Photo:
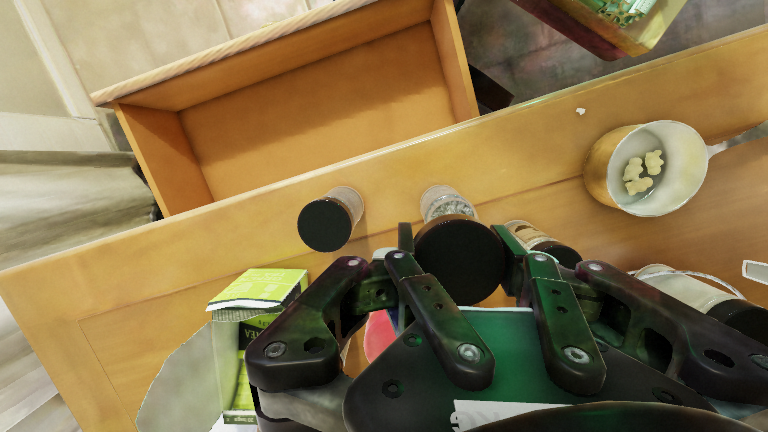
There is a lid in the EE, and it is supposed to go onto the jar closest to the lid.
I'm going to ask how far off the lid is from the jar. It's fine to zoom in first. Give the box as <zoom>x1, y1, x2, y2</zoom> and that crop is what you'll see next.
<zoom>350, 160, 530, 340</zoom>
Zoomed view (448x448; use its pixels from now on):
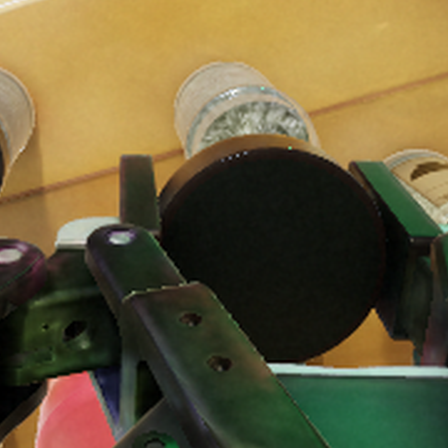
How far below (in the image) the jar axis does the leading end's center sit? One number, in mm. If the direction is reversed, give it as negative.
-6.0
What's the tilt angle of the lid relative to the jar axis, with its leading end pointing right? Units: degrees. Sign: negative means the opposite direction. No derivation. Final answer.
-1
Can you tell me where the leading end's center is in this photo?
(257, 239)
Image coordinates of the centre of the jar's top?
(251, 151)
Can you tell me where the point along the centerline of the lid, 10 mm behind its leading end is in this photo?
(266, 257)
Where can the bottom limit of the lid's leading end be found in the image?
(252, 338)
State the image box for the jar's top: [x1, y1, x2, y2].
[186, 88, 317, 213]
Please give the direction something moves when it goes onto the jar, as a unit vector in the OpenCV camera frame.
[0.05, -0.22, 0.97]
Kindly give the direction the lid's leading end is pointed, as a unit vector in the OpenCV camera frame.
[0.04, -0.23, 0.97]
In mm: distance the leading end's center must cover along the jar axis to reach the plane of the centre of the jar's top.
Unclear at this size: probably 83 to 110 mm. A closer look would help.
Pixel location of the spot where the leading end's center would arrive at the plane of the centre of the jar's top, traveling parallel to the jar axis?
(206, 133)
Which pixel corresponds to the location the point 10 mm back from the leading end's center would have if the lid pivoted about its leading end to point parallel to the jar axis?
(266, 257)
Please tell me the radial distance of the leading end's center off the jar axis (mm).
16.5 mm
